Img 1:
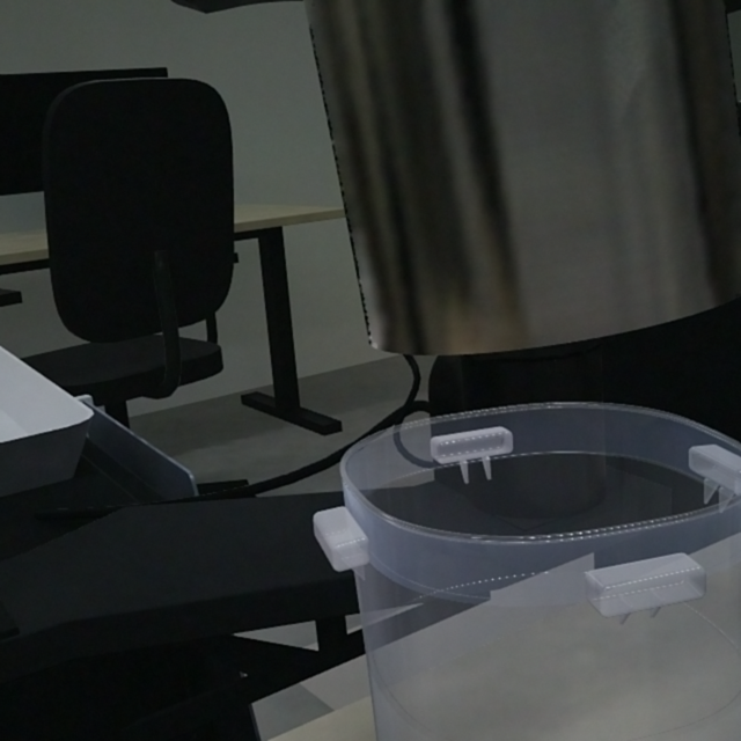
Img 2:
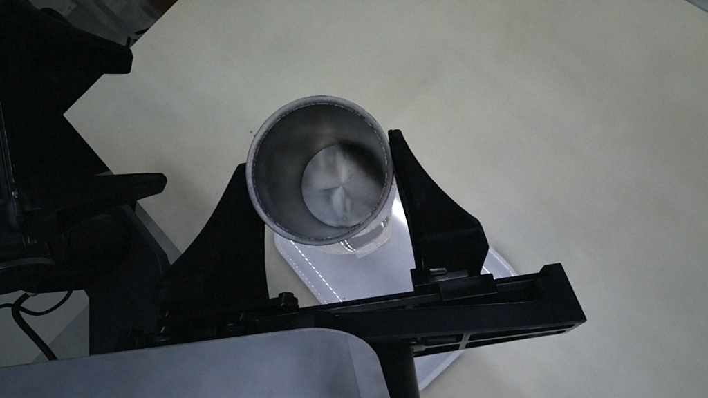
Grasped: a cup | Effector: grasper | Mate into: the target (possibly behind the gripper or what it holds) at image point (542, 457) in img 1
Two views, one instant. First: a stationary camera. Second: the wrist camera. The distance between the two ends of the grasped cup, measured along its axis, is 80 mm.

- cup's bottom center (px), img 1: [556, 305]
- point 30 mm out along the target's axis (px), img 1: [535, 308]
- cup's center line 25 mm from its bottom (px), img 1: [534, 167]
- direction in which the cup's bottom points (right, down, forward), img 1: [0.19, 0.96, 0.20]
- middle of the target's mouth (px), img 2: [340, 201]
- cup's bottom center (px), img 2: [345, 187]
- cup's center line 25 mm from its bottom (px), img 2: [338, 183]
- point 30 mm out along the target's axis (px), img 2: [333, 194]
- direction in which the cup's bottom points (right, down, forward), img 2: [0.14, 0.07, 0.99]
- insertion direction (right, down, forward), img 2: [0.13, 0.18, 0.97]
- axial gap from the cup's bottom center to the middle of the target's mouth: 32.0 mm
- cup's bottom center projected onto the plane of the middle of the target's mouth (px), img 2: [351, 196]
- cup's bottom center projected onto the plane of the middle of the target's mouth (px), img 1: [563, 472]
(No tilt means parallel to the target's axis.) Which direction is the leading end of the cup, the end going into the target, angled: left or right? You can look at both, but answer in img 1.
right
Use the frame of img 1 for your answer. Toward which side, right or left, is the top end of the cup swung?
left
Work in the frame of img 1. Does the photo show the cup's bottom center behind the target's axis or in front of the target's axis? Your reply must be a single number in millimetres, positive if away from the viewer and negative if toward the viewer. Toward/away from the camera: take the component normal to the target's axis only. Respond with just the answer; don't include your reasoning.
-9.0
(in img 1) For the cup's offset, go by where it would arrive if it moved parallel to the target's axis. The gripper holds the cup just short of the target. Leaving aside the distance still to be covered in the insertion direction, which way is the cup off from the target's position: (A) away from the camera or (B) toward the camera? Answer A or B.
B
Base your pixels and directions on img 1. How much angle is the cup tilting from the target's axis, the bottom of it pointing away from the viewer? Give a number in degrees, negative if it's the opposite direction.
-0.9
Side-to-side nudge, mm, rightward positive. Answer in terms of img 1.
-3.9 mm
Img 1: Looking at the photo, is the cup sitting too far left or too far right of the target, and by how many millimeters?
Too far right, 3.9 mm
